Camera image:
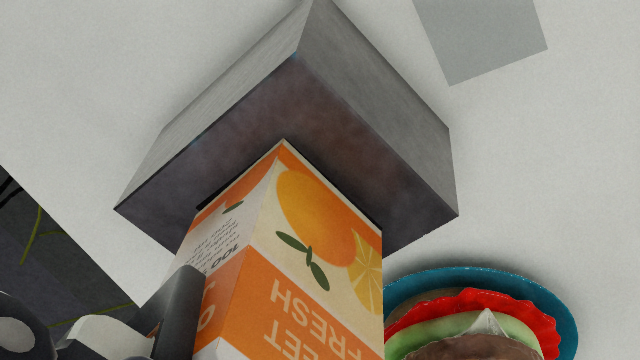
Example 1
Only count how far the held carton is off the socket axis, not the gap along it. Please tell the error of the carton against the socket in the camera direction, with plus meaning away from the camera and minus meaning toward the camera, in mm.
-3 mm
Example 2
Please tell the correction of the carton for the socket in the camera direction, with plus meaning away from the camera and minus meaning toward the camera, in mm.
+3 mm
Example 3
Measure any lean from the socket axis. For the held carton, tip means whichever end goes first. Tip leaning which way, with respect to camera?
Away from the camera.
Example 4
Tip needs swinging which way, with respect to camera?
Toward the camera.
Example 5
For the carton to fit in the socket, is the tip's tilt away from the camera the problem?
Yes
